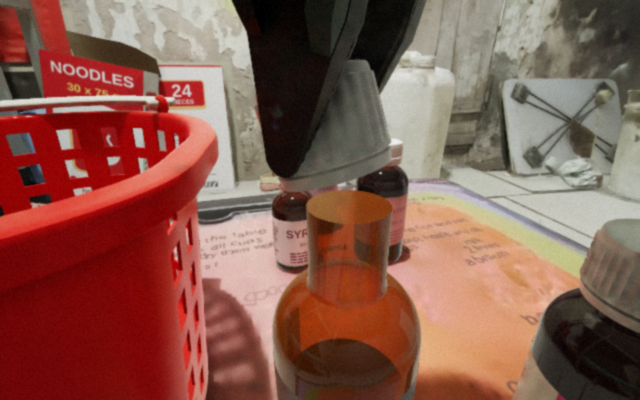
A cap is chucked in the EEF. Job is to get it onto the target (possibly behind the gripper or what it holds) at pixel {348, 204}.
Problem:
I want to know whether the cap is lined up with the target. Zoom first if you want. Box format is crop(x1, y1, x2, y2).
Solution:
crop(180, 60, 410, 290)
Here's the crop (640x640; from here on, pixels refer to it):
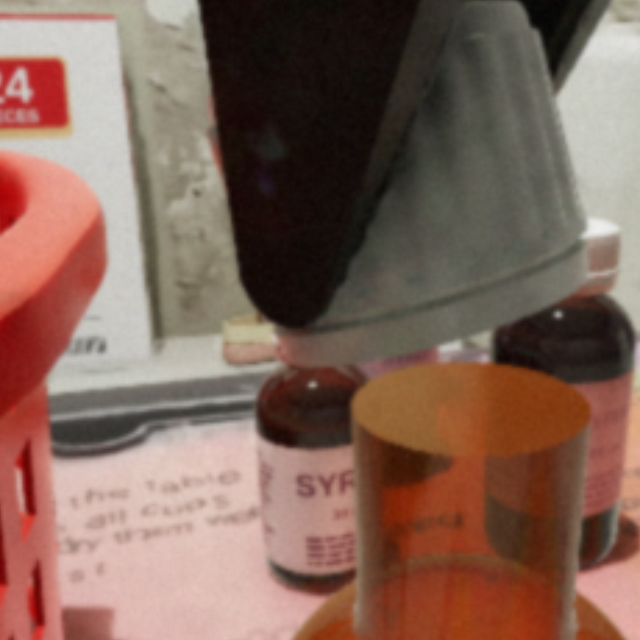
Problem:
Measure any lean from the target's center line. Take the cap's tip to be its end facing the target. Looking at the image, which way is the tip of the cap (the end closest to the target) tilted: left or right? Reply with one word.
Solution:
right
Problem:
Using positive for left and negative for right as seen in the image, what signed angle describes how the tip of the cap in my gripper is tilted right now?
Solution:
-16°
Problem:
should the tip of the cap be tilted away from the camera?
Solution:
yes
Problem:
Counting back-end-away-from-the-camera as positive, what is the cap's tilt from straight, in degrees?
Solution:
7 degrees
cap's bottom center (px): (435, 316)
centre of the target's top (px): (469, 403)
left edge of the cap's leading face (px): (289, 355)
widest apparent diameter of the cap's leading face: 316 px
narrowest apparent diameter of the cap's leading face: 57 px
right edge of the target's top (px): (591, 405)
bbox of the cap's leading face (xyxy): [286, 269, 590, 372]
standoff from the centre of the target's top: 9 mm
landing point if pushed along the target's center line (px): (434, 395)
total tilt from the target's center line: 17 deg
